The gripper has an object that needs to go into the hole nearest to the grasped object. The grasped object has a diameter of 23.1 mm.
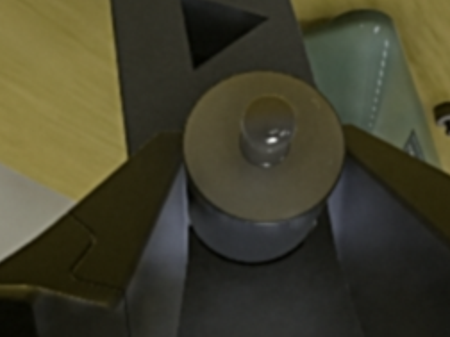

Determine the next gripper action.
Tilt the object's back end 6° farther from the camera, pivoting on its leading end. Move the object 2.2 mm farther from the camera. Then guide it straight in.
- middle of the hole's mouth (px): [251, 202]
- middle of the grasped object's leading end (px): [252, 197]
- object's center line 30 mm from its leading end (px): [266, 135]
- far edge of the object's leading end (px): [261, 136]
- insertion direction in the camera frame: [0.03, 0.61, 0.79]
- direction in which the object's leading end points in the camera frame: [0.04, 0.52, 0.85]

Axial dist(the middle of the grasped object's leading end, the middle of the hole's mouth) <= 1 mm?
no
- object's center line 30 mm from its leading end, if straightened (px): [265, 112]
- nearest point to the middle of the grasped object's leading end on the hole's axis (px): [254, 185]
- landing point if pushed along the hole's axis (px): [249, 213]
